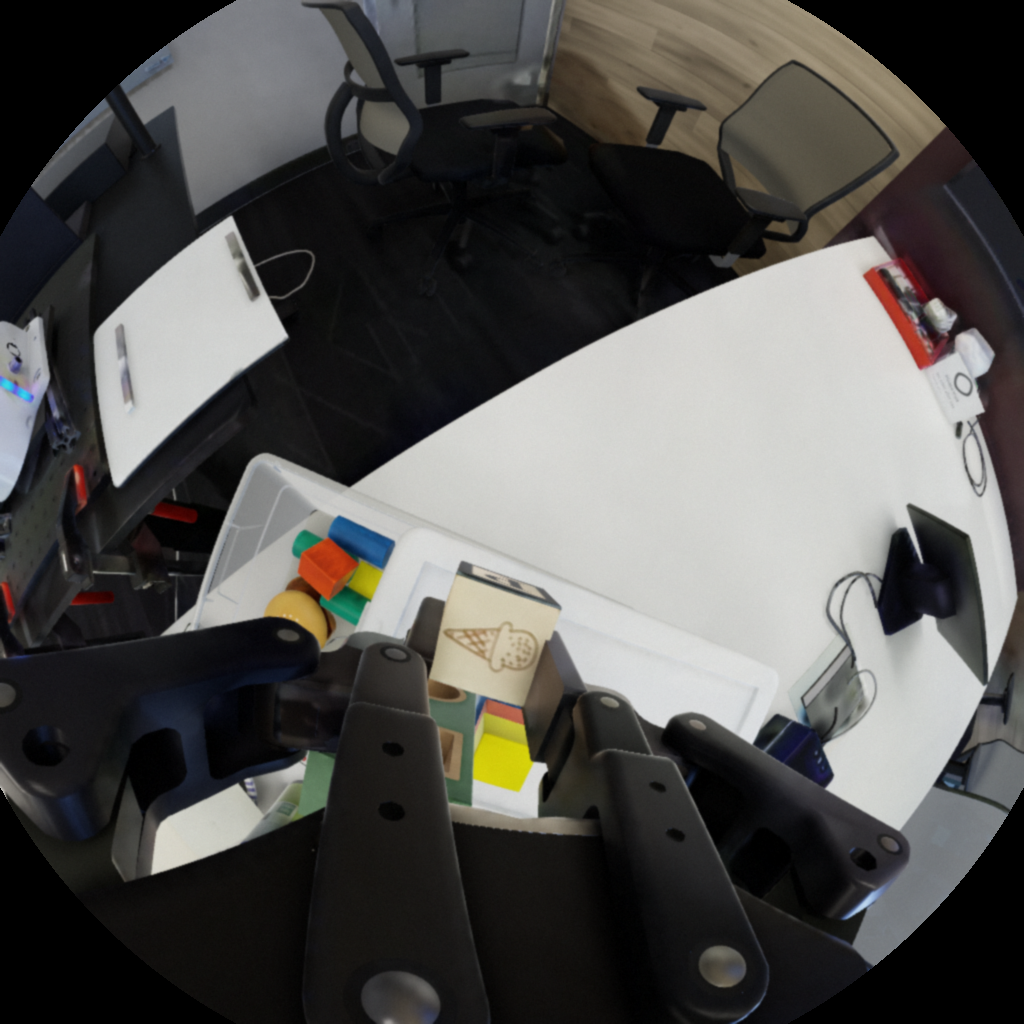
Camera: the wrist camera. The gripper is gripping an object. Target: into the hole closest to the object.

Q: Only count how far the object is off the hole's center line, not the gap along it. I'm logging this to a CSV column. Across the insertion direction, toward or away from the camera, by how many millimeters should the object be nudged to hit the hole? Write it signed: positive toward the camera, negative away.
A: -7.7
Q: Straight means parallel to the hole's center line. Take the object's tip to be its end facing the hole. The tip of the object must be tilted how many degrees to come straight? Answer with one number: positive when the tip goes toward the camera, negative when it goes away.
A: +6°
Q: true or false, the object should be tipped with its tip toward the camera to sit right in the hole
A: true
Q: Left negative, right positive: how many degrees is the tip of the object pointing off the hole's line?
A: -2°
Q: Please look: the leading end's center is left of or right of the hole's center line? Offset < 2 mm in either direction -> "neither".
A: right
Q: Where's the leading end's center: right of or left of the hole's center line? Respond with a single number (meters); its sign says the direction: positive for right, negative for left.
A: +0.0136
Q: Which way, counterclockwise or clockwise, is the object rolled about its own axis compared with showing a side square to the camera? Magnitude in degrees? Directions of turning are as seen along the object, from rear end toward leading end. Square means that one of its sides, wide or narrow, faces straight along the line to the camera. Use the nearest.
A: counterclockwise, 7°
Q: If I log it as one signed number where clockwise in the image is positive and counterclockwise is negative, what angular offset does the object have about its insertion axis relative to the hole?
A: -3°
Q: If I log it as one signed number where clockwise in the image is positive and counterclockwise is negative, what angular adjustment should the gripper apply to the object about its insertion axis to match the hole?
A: 3°
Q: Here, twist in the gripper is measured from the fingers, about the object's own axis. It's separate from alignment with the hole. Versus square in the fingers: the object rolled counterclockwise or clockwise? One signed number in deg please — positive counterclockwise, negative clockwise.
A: -2
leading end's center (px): [472, 674]
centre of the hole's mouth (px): [407, 737]
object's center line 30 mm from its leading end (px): [506, 584]
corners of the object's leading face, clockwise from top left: [431, 645], [514, 672], [523, 708], [420, 676]
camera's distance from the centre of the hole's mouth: 14.3 cm
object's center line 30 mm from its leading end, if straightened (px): [503, 582]
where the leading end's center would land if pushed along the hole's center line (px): [444, 760]
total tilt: 6°
